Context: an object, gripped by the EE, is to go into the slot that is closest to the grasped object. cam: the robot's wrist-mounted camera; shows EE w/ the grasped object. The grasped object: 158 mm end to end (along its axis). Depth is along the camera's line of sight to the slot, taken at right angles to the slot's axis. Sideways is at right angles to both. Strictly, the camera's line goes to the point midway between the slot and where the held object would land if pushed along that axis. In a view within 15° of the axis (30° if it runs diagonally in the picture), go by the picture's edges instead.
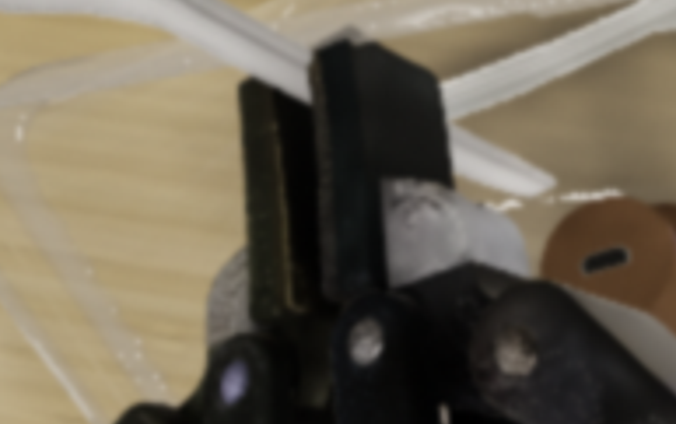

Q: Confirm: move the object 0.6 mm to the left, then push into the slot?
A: No. Tilt the object's back end 13° to the right and 4° away from the viewer, pivoting on its leading end. Then make that move, and push it straight in.
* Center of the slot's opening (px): [604, 259]
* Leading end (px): [543, 188]
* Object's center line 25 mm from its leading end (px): [472, 155]
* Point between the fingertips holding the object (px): [342, 75]
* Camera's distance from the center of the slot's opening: 20.1 cm
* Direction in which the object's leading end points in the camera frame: [0.59, 0.31, 0.74]
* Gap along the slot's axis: 36.2 mm
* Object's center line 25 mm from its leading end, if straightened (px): [488, 127]
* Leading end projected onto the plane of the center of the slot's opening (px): [606, 257]
